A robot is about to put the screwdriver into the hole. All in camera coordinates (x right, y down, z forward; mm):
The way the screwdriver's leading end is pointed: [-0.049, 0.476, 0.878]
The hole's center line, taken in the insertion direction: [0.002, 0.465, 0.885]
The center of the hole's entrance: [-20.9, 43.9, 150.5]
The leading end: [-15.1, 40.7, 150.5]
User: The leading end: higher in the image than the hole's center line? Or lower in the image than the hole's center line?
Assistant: higher

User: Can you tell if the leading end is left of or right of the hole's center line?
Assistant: right

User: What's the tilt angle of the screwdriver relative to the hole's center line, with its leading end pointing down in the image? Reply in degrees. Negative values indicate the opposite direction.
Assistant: 1

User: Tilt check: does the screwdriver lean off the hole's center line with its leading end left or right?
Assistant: left
